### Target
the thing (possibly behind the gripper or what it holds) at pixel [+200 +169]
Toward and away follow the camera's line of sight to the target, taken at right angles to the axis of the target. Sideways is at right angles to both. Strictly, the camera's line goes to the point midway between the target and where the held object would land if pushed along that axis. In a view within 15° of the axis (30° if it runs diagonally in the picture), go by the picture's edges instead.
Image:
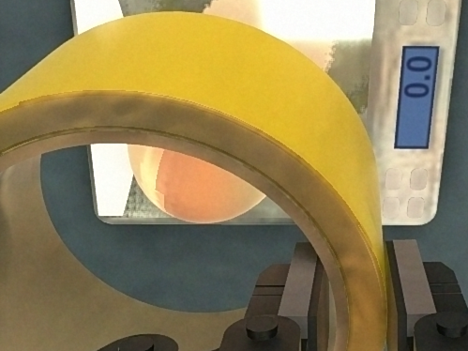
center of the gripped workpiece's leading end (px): (191, 192)
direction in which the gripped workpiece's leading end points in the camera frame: [-0.01, -0.38, 0.93]
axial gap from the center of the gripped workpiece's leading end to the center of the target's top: 3.7 mm
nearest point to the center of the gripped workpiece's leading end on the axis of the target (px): (198, 176)
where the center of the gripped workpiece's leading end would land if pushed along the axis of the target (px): (194, 185)
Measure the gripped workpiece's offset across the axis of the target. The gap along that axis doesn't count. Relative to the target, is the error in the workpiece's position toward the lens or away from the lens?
Away from the lens
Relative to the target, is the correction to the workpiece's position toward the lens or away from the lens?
Toward the lens
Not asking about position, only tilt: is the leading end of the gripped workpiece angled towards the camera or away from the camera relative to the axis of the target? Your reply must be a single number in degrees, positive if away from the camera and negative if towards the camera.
1
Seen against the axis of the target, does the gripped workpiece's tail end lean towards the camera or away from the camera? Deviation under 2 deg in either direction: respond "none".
none
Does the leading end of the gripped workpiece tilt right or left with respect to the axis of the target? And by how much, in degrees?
2 deg right
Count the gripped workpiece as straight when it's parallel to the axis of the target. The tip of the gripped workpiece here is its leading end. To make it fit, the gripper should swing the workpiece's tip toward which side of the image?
Left
